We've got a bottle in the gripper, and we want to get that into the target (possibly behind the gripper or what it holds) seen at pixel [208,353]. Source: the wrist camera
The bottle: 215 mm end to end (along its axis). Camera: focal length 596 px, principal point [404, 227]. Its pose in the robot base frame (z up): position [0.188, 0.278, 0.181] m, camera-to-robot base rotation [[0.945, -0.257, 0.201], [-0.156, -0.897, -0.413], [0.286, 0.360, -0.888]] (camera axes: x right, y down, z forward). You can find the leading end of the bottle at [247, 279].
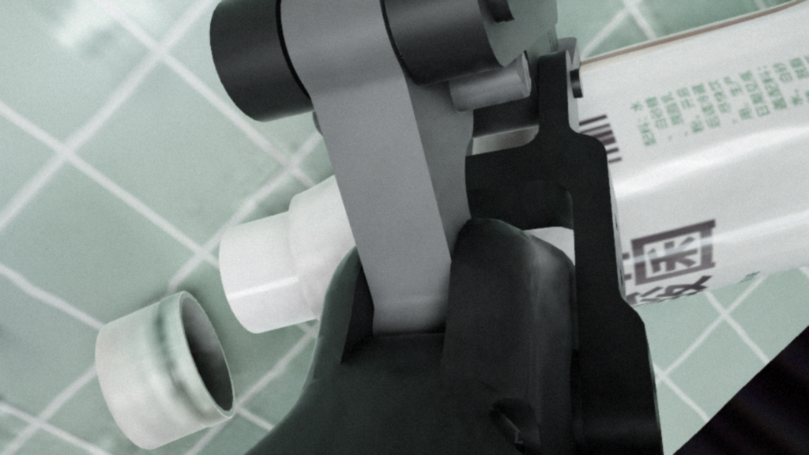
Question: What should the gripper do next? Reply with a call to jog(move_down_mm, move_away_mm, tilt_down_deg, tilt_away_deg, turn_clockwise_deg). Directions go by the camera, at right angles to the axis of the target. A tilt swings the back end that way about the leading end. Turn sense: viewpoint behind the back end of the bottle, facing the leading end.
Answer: jog(15.0, 5.2, -7, 16, 0)
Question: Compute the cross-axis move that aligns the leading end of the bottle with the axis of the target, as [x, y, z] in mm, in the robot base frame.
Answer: [2.1, -15.5, 2.3]
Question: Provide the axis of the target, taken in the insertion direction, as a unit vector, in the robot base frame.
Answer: [-0.99, -0.13, -0.01]
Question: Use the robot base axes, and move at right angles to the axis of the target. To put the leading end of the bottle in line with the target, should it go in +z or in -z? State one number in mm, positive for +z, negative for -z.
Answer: 2
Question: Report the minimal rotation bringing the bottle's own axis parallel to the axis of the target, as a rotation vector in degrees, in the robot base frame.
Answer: [-2, 17, -1]
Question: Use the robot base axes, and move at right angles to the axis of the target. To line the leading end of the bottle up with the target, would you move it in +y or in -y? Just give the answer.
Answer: -y
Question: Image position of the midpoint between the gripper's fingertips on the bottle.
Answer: [558, 184]
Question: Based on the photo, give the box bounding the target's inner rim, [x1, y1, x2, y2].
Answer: [181, 297, 232, 411]
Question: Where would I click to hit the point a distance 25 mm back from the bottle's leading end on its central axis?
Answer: [332, 256]
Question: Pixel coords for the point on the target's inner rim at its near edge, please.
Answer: [194, 362]
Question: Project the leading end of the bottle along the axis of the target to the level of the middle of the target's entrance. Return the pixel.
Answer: [184, 304]
